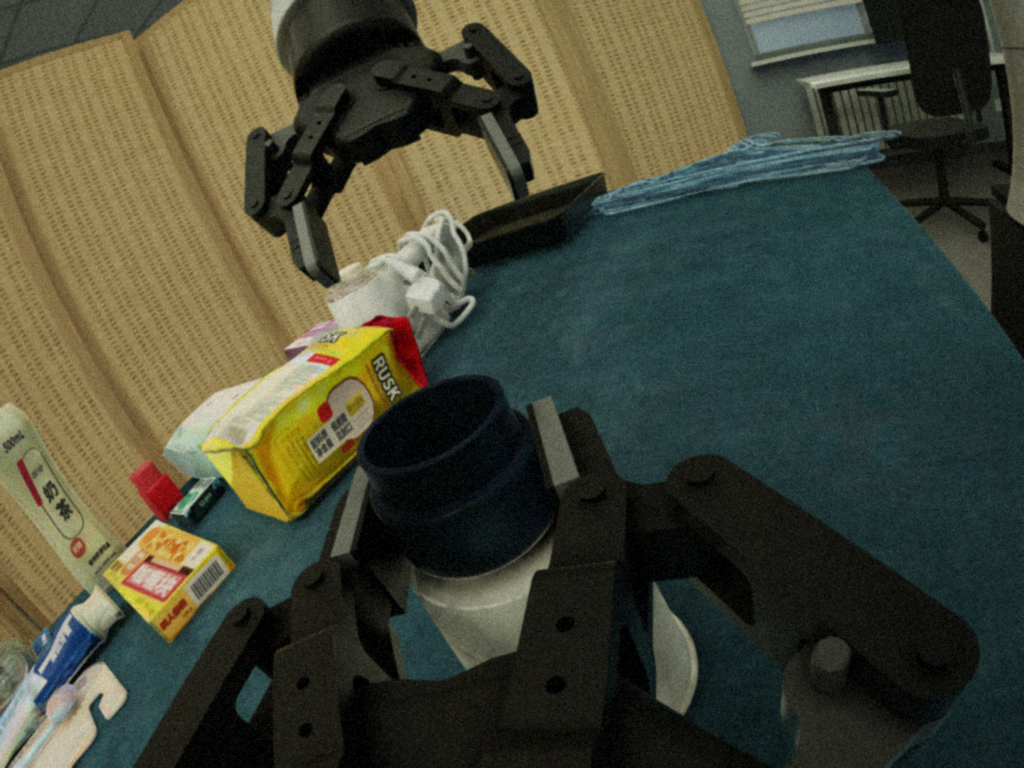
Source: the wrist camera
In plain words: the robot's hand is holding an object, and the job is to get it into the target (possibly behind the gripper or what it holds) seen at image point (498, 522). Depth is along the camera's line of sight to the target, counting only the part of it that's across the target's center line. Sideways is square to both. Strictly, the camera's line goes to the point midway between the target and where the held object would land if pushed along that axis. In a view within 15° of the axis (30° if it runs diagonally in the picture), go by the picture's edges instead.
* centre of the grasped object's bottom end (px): (481, 518)
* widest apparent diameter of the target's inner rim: 207 px
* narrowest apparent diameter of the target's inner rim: 129 px
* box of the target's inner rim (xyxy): [408, 455, 598, 607]
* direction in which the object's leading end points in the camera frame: [0.36, 0.82, 0.44]
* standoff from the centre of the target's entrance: 2 mm
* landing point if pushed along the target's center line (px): (484, 523)
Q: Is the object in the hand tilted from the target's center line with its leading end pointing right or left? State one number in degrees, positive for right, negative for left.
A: -1.2
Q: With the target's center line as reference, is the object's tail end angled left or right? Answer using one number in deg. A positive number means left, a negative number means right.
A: -1.2
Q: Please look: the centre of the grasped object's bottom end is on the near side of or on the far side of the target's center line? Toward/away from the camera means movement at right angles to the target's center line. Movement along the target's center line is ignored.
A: far side
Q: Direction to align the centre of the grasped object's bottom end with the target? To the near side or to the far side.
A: near side
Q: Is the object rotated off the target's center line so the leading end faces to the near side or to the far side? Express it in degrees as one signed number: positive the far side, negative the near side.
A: 1.1
